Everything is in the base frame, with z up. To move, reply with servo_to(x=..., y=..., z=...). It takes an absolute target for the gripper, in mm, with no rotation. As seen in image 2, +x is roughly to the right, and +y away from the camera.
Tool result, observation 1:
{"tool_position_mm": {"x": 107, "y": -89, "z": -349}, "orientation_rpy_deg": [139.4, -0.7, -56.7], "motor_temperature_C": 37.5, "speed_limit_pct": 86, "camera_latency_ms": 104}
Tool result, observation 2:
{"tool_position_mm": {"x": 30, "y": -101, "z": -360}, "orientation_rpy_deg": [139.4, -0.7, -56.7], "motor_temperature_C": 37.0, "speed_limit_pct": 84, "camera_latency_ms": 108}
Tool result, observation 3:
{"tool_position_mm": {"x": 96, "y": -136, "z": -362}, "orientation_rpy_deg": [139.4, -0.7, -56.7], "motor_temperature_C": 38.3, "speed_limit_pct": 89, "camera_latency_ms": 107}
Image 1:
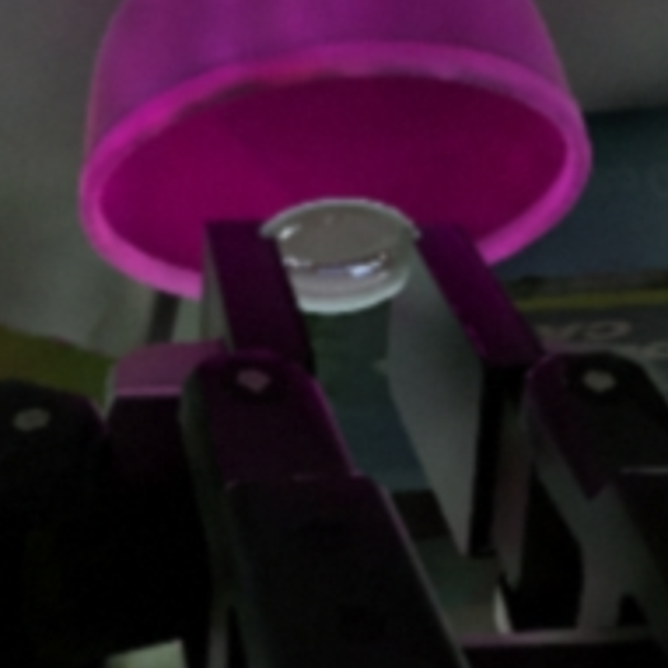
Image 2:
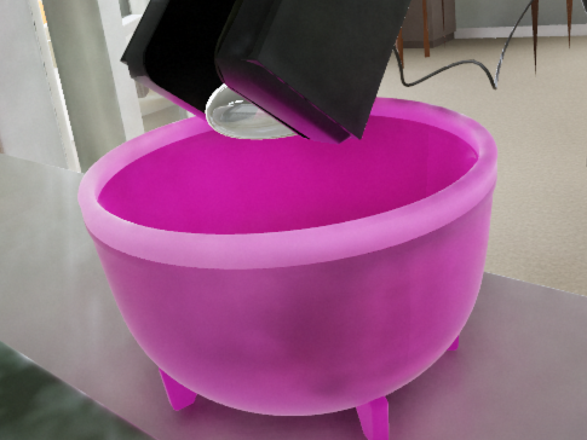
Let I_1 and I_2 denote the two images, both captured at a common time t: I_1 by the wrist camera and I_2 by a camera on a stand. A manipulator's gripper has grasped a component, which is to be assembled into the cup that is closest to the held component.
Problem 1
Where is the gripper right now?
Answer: {"x": 96, "y": -136, "z": -362}
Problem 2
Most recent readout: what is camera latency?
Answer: 107 ms
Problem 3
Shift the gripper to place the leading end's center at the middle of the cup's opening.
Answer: servo_to(x=97, y=-136, z=-365)
